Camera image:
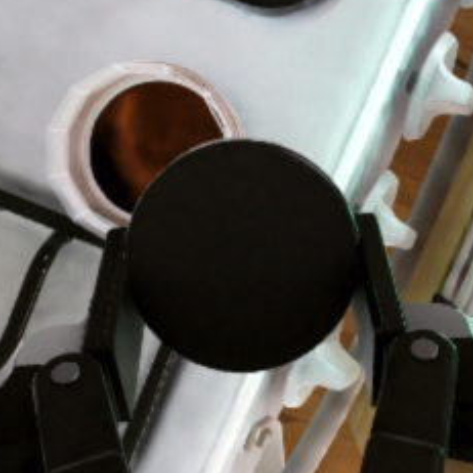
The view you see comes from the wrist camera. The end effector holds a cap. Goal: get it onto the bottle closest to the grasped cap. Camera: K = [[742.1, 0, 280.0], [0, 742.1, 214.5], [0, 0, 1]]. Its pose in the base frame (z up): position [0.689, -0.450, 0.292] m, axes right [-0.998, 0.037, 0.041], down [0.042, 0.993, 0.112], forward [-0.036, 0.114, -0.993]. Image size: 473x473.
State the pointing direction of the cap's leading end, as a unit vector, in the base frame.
[0.02, -0.01, -1.00]

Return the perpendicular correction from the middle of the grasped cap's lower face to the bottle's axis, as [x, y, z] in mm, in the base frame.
[23.6, -21.2, 0.0]

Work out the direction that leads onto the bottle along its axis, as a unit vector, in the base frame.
[0.00, 0.00, -1.00]

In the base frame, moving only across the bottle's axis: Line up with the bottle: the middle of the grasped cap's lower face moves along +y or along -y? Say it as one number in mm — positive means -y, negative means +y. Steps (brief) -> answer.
Move right ≈ -24.3 mm, along [-1.00, 0.04, 0.00]
Move down in the image ≈ -20.3 mm, along [0.04, 1.00, 0.00]
y: -24.3 × 0.04 + -20.3 × 1.0 = -21.3 mm
Answer: 21.3

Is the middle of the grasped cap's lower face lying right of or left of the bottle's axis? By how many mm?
right, 24.3 mm

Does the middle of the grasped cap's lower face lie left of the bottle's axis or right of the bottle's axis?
right

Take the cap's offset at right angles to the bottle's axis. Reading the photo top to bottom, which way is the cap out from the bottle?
Toward the bottom
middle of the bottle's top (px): [138, 156]
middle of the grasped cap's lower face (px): [242, 244]
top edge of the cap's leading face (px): [242, 136]
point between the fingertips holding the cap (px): [245, 247]
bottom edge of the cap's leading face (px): [243, 349]
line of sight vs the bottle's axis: 9 deg
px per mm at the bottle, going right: 4.3
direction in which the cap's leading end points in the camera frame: [-0.06, -0.13, 0.99]
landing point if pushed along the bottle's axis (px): [243, 241]
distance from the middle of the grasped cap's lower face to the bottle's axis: 31.7 mm
